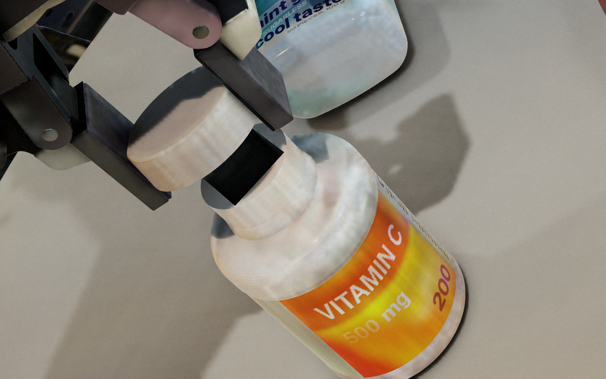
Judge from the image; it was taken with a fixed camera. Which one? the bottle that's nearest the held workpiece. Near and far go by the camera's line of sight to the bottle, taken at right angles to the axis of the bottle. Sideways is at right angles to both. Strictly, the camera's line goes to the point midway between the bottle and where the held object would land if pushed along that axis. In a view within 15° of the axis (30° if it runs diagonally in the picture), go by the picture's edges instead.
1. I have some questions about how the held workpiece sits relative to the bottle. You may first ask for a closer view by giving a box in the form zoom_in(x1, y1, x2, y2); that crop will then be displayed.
zoom_in(100, 40, 310, 250)
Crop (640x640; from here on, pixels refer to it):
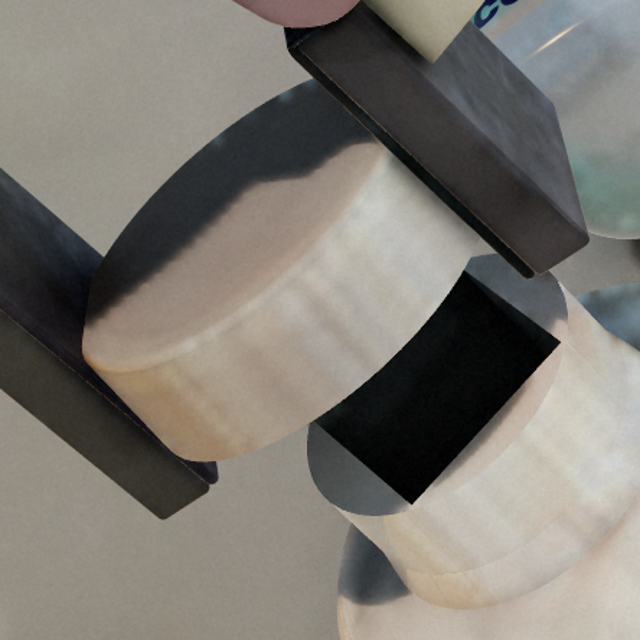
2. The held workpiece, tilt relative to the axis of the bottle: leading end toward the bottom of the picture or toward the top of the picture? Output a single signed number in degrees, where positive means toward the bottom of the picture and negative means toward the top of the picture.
3
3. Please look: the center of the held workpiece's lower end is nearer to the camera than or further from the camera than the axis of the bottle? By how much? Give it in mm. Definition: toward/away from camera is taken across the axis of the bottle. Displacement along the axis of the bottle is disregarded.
0 mm
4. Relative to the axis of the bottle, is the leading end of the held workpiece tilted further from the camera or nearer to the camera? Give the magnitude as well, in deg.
nearer, 11 degrees
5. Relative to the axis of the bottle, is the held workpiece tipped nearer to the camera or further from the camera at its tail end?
further
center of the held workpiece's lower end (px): (321, 306)
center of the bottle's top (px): (435, 382)
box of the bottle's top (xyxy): [306, 252, 567, 516]
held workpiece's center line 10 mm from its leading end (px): (255, 233)
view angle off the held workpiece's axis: 67 degrees
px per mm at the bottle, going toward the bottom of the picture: 10.3
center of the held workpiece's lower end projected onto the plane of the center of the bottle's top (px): (415, 398)
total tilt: 12 degrees
